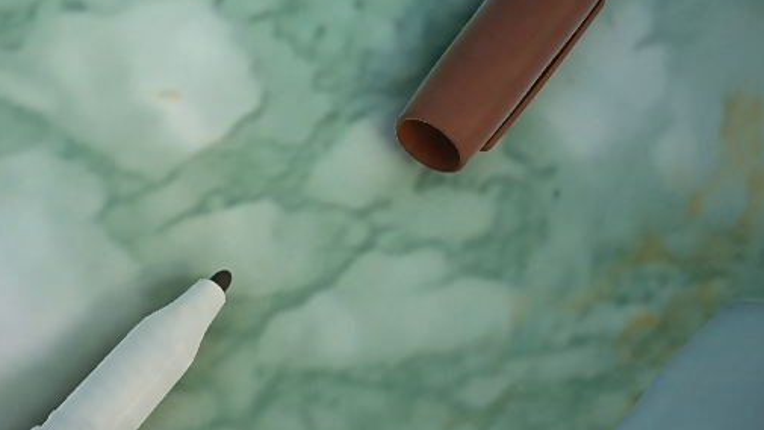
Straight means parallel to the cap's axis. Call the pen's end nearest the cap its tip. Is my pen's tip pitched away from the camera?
Yes.
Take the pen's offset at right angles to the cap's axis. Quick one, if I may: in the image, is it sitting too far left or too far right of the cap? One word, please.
left
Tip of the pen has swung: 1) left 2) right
2
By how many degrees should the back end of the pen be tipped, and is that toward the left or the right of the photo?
3°, toward the right.
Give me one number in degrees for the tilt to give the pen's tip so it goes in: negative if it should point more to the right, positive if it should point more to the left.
+3°
